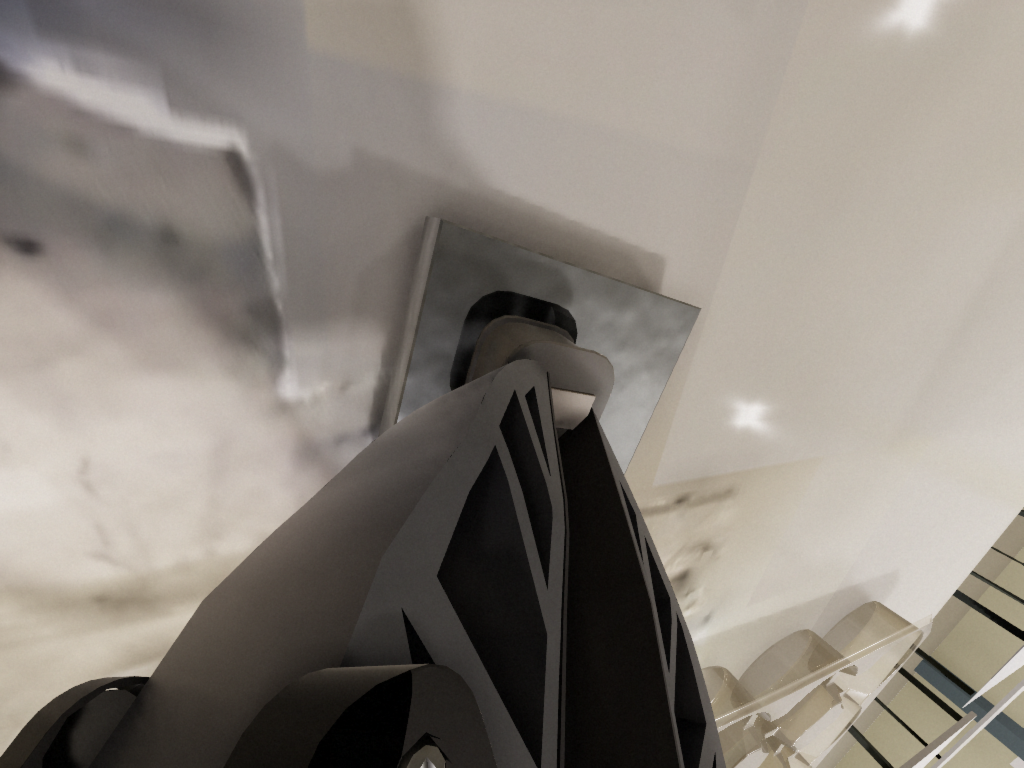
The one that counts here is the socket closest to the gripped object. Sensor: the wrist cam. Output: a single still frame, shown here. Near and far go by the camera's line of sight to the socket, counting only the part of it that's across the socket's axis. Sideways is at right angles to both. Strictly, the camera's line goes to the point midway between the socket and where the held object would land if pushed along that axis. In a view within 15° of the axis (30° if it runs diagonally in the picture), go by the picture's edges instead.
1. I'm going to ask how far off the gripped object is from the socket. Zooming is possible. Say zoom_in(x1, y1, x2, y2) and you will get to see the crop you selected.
zoom_in(370, 240, 630, 500)
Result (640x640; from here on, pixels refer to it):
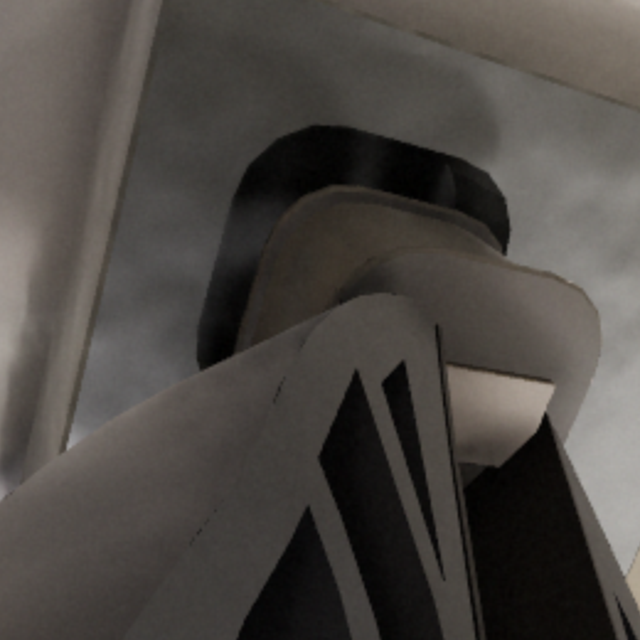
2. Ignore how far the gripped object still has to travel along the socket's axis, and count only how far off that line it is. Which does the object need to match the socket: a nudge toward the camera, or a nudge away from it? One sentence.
It needs a nudge toward the camera.
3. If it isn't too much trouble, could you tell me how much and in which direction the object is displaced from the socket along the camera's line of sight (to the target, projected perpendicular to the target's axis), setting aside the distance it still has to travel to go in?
2.6 mm away from the camera
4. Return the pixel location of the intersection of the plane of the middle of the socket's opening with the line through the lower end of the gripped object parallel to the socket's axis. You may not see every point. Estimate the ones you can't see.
[365, 317]
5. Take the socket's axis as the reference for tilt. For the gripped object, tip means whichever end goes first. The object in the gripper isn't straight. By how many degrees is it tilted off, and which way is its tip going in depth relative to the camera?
2°, tip away from the camera
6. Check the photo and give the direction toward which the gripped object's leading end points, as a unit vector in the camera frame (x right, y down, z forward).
[-0.32, -0.41, 0.86]
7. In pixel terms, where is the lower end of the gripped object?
[369, 321]
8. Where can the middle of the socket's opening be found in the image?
[359, 292]
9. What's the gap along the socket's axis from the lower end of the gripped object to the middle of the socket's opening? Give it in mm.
1.2 mm
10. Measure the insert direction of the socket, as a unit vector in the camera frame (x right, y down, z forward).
[-0.36, -0.40, 0.84]
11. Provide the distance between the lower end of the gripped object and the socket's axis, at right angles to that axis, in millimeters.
3.0 mm
